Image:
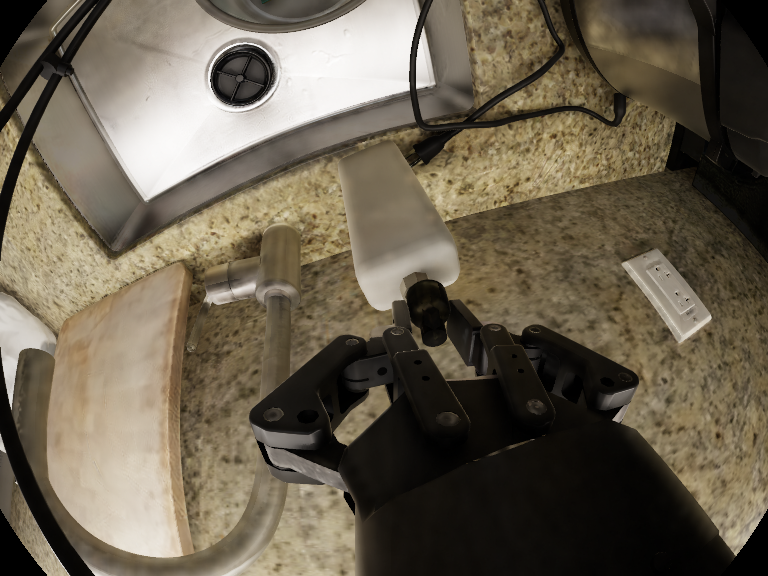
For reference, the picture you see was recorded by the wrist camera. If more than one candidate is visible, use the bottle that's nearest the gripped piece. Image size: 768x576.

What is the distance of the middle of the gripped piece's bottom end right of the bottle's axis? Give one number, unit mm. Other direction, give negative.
4
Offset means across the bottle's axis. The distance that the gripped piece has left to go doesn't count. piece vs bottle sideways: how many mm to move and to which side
4 mm, left
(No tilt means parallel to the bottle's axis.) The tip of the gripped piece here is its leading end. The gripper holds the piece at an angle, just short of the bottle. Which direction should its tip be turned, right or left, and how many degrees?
Left, 6 degrees
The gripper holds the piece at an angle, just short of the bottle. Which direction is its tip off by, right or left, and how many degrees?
Right, 6 degrees
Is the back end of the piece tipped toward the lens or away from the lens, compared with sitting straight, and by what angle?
Toward the lens, 5°
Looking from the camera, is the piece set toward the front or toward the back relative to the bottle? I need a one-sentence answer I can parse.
It is set toward the front.
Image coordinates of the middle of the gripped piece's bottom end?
(426, 295)
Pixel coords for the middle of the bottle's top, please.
(418, 294)
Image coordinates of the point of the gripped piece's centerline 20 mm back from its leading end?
(431, 323)
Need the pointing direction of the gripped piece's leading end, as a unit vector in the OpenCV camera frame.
[-0.05, -0.69, 0.72]
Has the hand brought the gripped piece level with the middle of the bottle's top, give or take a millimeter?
No
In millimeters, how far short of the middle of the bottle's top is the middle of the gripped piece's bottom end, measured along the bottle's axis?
6 mm
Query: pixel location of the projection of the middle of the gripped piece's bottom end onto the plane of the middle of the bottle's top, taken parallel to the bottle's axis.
(423, 288)
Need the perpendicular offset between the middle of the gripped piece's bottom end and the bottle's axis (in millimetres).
5
